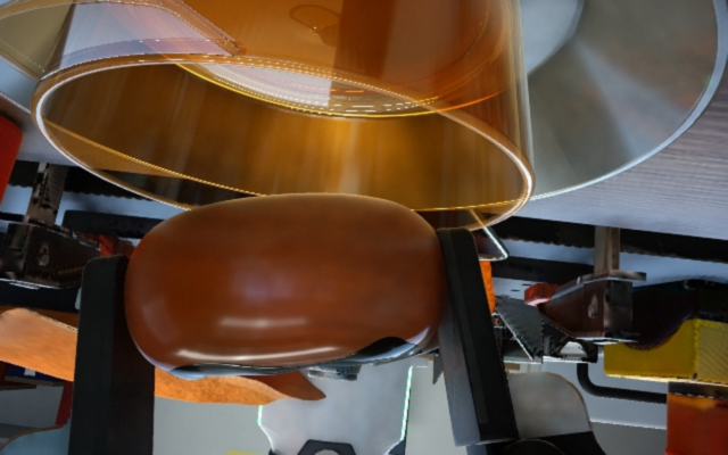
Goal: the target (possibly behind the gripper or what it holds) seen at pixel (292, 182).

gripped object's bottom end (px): [294, 218]
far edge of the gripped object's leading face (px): [290, 241]
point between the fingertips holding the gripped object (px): [288, 238]
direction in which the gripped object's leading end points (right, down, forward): [-0.06, -0.98, 0.21]
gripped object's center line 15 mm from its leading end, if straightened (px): [283, 293]
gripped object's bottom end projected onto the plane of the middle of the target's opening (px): [297, 197]
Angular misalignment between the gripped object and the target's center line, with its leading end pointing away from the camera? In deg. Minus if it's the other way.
0
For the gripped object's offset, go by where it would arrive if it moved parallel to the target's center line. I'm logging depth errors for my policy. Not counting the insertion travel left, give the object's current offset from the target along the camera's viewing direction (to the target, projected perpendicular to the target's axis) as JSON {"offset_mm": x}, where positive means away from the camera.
{"offset_mm": 9}
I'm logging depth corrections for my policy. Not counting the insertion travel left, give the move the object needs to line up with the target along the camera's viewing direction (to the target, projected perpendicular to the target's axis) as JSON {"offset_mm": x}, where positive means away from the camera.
{"offset_mm": -9}
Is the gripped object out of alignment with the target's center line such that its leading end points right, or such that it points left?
left
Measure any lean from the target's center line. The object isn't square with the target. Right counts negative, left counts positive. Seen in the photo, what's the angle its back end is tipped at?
-10°
